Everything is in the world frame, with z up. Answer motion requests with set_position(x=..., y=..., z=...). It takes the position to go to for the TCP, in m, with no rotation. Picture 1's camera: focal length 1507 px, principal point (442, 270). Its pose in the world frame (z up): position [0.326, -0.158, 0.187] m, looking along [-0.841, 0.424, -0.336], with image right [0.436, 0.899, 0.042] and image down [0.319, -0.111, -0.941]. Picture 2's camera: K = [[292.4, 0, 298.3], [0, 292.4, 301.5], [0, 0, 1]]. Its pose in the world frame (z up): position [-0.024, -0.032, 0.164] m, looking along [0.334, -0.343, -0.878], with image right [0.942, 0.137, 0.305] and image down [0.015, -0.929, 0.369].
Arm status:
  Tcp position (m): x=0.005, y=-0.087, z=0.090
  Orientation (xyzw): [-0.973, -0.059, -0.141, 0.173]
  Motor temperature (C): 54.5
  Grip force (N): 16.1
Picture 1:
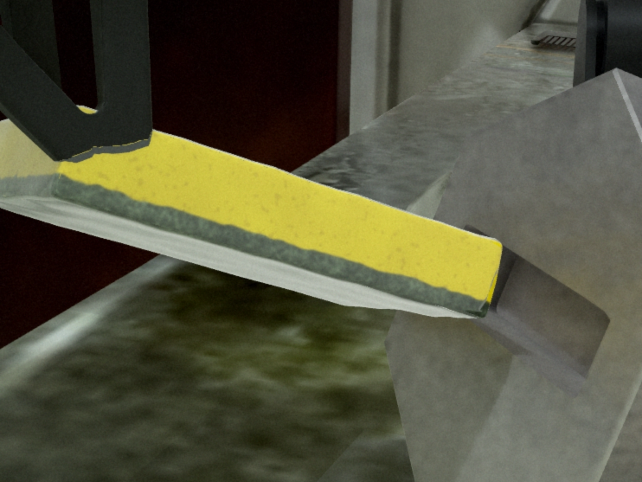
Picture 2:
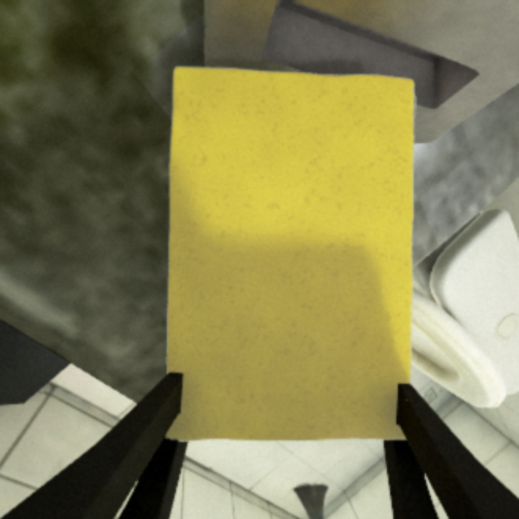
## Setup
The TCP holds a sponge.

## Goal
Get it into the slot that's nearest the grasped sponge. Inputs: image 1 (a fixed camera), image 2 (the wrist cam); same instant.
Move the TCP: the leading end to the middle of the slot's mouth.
set_position(x=0.031, y=-0.074, z=0.090)
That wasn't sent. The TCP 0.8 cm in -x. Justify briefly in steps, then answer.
Now at x=0.005, y=-0.087, z=0.090
Move by x=-0.008, y=0.000, z=0.000
x: 0.005 - 0.008 = -0.003
y: -0.087 + 0.000 = -0.087
z: 0.090 + 0.000 = 0.090
Answer: set_position(x=-0.003, y=-0.087, z=0.090)
